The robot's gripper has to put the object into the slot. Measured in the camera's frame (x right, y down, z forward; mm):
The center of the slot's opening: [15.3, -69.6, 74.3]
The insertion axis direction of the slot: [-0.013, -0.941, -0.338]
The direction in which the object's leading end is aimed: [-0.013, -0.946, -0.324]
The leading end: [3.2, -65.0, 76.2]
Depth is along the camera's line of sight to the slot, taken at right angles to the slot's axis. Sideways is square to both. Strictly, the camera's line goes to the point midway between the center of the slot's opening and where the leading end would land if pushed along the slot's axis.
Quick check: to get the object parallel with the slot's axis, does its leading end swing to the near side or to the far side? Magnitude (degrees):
Near side, 1°
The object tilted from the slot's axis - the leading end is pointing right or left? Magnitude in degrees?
0°
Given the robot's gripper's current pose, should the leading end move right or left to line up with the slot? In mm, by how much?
Right, 12 mm
